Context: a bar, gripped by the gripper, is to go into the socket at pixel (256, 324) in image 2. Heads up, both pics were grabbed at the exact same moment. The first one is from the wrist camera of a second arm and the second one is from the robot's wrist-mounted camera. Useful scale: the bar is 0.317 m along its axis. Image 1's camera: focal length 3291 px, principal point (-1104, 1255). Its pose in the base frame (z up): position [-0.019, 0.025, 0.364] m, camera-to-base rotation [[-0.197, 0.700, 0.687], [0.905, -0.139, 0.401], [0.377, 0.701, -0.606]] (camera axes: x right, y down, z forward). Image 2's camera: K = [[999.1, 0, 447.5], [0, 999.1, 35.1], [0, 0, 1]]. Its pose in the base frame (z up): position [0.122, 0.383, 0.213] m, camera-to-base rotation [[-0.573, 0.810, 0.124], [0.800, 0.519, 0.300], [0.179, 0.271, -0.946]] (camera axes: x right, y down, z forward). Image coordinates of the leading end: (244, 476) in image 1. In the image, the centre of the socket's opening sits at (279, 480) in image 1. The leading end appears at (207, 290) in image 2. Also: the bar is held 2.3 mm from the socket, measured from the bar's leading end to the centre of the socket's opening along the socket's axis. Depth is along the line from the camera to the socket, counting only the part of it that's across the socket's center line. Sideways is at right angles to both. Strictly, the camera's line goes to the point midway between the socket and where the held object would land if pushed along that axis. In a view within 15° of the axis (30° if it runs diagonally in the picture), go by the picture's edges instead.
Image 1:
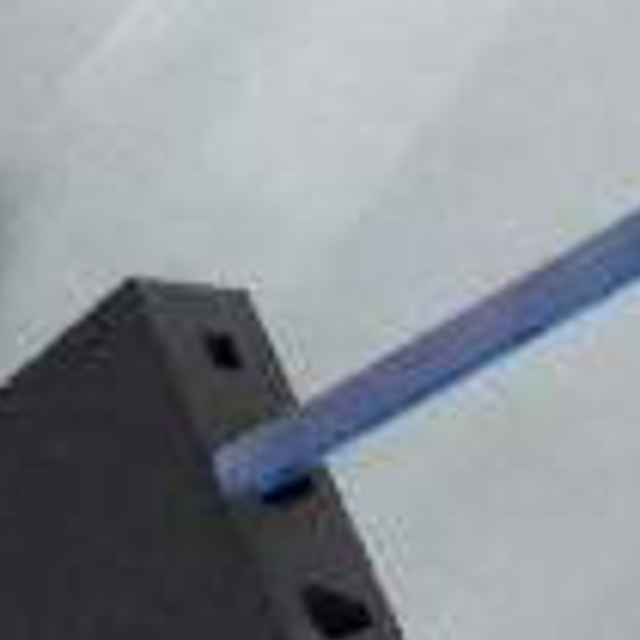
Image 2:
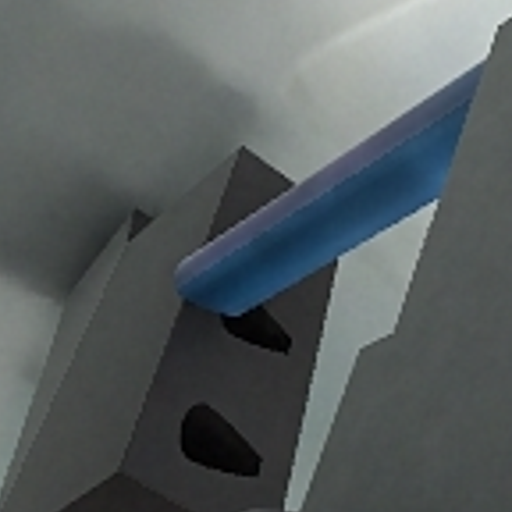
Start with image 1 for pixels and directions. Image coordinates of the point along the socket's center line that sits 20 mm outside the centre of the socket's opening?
(385, 401)
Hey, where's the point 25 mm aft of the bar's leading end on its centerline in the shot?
(387, 395)
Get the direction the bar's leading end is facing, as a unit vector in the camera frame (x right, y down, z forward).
[-0.48, 0.27, 0.83]
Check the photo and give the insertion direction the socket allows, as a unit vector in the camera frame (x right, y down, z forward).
[-0.44, 0.39, 0.81]
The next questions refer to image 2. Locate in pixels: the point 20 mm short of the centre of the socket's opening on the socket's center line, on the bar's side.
(331, 271)
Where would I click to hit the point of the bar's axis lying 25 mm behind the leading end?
(299, 233)
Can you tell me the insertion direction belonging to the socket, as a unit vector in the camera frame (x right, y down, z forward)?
[-0.70, 0.57, 0.44]
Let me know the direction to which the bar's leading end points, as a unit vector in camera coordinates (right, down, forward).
[-0.69, 0.49, 0.54]
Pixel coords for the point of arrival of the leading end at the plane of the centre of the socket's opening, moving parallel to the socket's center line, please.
(199, 296)
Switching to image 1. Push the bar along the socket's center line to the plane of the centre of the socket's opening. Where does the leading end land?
(232, 485)
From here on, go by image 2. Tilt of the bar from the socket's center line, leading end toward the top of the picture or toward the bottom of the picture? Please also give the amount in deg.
4 degrees up
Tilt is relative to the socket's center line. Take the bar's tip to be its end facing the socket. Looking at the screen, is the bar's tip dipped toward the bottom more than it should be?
No
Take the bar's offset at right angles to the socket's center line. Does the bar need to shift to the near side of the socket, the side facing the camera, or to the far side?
far
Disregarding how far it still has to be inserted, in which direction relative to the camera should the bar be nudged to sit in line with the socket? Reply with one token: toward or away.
away
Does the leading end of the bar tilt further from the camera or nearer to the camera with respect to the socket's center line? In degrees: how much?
6 degrees further
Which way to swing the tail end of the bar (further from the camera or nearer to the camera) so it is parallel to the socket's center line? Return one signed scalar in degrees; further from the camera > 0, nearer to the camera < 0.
+6
